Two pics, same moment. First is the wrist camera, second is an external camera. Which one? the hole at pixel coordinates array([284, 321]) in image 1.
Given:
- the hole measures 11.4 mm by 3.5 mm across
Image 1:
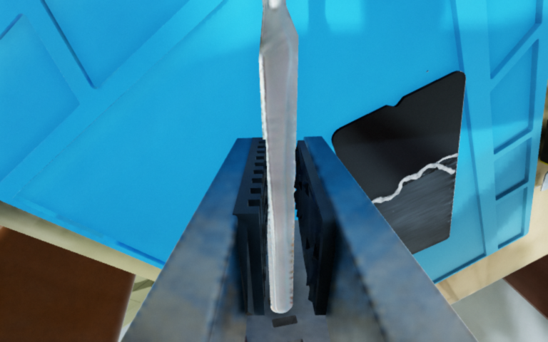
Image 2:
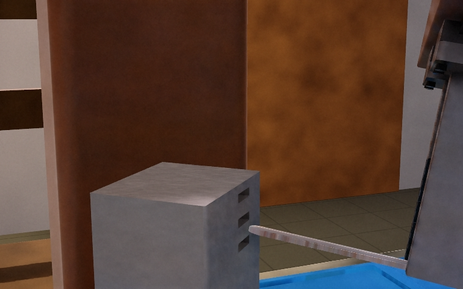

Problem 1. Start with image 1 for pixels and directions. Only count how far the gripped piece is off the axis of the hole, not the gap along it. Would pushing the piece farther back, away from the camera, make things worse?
Yes
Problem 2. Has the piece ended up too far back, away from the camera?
Yes
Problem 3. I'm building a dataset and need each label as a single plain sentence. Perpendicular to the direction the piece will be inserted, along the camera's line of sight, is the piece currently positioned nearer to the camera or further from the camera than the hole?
It is positioned further from the camera.
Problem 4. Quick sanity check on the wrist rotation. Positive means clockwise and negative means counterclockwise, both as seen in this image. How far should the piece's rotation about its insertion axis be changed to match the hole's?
-11.4°
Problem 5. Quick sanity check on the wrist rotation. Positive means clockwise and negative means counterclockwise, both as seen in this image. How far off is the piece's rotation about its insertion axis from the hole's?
11.4°
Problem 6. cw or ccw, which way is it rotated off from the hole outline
cw
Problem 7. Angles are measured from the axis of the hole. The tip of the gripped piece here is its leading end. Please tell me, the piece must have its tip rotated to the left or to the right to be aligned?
To the left.
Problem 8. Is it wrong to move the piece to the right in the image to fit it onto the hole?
No
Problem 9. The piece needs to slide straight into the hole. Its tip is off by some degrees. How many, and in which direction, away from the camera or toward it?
3.6 degrees, toward the camera.
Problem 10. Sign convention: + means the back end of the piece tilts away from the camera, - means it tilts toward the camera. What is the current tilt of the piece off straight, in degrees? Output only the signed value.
+3.6
